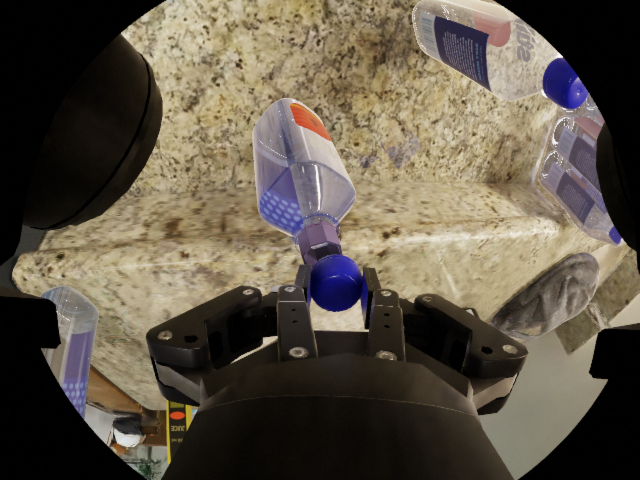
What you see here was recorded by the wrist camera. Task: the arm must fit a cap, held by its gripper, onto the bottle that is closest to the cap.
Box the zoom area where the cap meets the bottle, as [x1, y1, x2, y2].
[280, 220, 380, 320]
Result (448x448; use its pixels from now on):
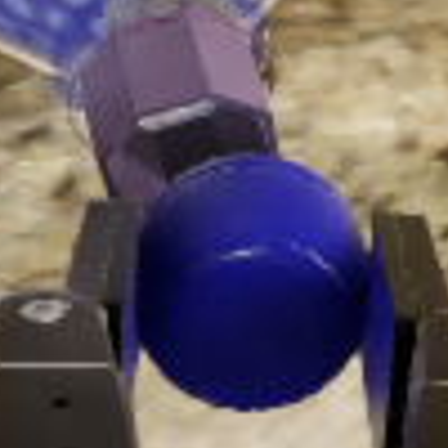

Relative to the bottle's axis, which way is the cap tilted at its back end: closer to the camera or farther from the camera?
Closer

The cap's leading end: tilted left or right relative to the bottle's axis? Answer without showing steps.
Right

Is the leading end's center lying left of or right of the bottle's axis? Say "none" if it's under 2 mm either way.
Right

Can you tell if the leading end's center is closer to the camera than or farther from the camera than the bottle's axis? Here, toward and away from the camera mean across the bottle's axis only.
Farther

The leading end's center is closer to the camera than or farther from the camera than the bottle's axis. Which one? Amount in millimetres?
Farther, 9.5 mm

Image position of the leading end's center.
[250, 248]

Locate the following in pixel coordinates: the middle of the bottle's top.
[190, 160]

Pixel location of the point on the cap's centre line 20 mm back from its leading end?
[251, 331]

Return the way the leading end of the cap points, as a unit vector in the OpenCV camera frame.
[0.04, -0.43, 0.90]

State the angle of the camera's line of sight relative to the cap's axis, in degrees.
32°

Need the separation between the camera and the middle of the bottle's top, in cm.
19.6 cm

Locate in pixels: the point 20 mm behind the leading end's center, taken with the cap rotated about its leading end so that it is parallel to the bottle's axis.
[285, 368]

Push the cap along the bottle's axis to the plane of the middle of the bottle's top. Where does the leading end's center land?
[233, 191]

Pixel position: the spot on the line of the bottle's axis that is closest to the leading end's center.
[206, 218]
